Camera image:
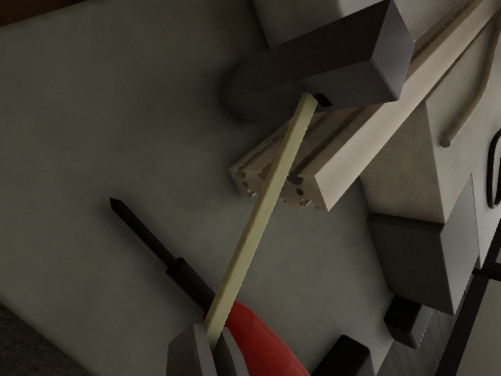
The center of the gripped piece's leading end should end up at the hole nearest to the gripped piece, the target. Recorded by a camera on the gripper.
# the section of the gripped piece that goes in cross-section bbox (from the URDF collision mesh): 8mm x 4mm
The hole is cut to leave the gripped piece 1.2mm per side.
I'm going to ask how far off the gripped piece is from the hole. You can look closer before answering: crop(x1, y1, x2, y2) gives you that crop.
crop(240, 50, 360, 170)
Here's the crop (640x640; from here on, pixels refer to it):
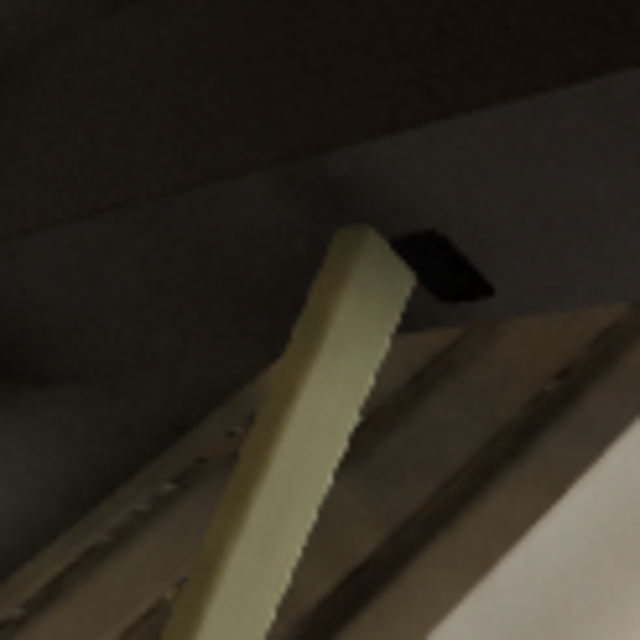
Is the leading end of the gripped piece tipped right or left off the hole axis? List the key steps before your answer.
Leading end at (378, 249)
30 mm back along its center line: (246, 559)
If it were straight, that would be at (264, 562)
The difference has a component of 17.8 px left
At about 12.16 px/mm, that's 17.8 / 12.16 = 1.5 mm
Its tail end leans asin(1.5 / 30) = 3° that way, so its leading end points right
Answer: right
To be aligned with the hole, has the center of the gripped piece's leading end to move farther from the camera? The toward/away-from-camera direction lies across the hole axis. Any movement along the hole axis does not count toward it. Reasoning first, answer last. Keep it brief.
Leading end at (378, 249), hole at (440, 268)
Gap along the axis ≈ 2.8 mm
Pushed straight in, it lands at (388, 222)
Its miss has a component of 28.2 px closer to the camera
Scale that way ≈ 6.44 px/mm
Offset = 28.2 / 6.44 = 4.4 mm
Answer: yes
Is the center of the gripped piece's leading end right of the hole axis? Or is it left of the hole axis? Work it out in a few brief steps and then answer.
Leading end at (378, 249), hole at (440, 268)
Gap along the axis ≈ 2.8 mm
Pushed straight in, it lands at (388, 222)
Its miss has a component of 64.3 px left
Scale that way ≈ 11.52 px/mm
Offset = 64.3 / 11.52 = 5.6 mm
Answer: left
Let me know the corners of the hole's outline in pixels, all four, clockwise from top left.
(379, 239), (438, 227), (501, 296), (442, 305)
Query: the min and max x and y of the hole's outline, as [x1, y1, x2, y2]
[379, 227, 501, 305]
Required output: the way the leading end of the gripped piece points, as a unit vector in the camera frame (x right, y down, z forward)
[0.40, -0.90, 0.16]
